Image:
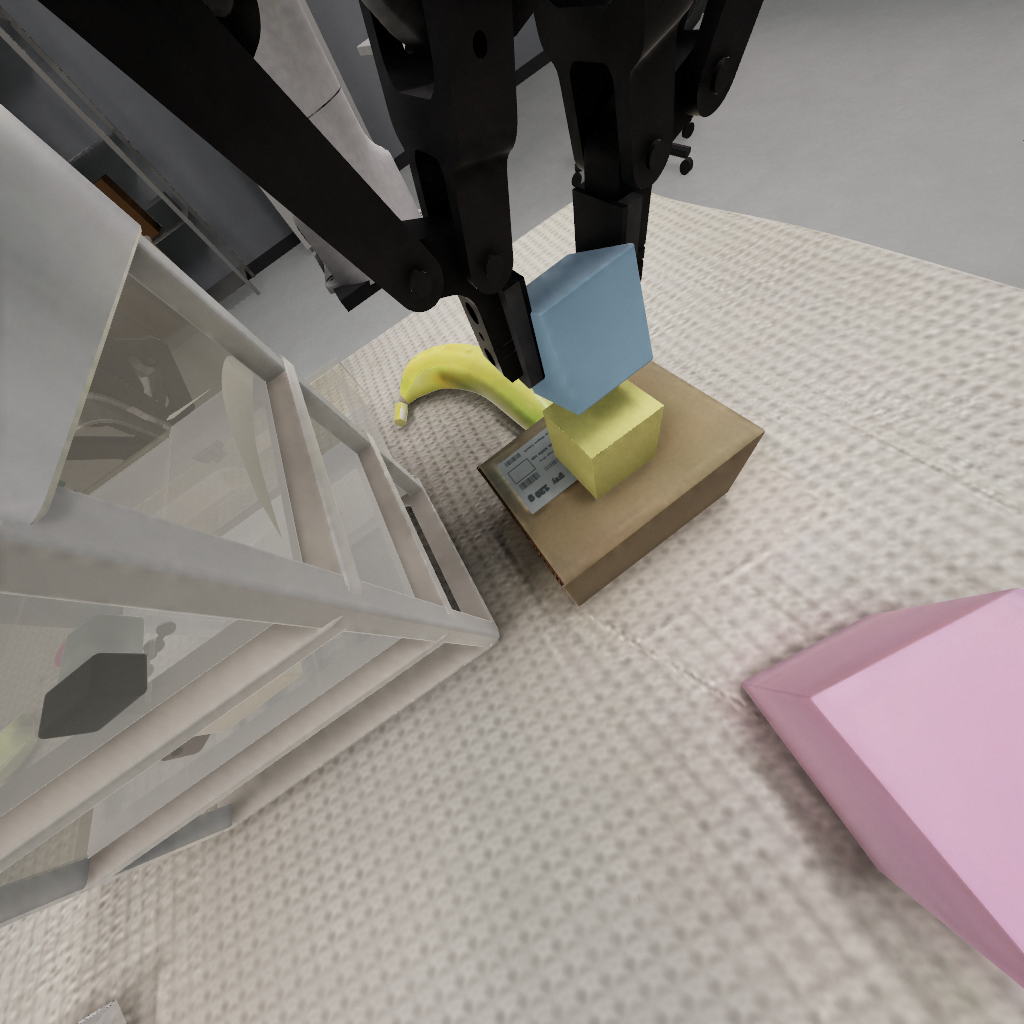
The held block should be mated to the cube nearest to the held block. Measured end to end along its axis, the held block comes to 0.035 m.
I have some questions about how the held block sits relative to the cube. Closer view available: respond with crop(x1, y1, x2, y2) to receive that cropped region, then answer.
crop(490, 290, 740, 540)
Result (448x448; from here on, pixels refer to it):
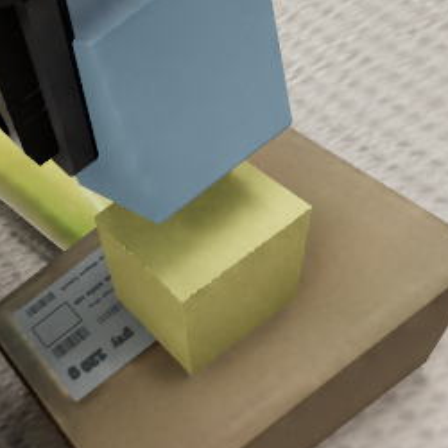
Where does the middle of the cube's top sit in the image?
(194, 211)
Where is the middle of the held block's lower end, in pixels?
(176, 158)
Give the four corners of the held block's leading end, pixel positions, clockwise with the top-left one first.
(78, 186), (189, 102), (295, 123), (159, 227)
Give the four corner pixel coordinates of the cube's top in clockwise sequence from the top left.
(91, 216), (206, 131), (313, 206), (182, 303)
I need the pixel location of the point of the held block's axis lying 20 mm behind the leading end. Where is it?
(146, 67)
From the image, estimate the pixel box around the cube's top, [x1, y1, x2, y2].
[91, 131, 313, 303]
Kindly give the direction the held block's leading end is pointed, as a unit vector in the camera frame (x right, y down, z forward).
[0.45, 0.61, 0.66]
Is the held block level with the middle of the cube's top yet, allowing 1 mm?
no
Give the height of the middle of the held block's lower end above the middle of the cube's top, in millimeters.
12.5
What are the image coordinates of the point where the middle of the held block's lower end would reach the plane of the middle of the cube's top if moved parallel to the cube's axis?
(180, 198)
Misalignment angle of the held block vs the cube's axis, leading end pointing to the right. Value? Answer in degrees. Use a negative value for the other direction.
11
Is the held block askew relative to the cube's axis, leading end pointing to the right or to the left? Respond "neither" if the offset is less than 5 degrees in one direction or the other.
right
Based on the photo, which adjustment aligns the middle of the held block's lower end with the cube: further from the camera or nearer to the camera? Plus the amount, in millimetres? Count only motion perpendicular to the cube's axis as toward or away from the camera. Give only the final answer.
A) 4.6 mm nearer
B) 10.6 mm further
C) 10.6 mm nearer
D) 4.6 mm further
A
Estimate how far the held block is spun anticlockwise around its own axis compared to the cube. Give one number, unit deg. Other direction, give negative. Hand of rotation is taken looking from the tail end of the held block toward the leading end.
1
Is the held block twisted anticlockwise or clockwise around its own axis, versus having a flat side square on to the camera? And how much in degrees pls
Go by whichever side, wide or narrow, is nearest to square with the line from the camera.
28 degrees anticlockwise
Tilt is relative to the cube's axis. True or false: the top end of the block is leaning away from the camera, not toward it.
True
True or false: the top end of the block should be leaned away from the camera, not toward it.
False
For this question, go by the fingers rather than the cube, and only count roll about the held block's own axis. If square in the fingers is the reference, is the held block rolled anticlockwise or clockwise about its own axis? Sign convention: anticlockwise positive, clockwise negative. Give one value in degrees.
0
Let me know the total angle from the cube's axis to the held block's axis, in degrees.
19
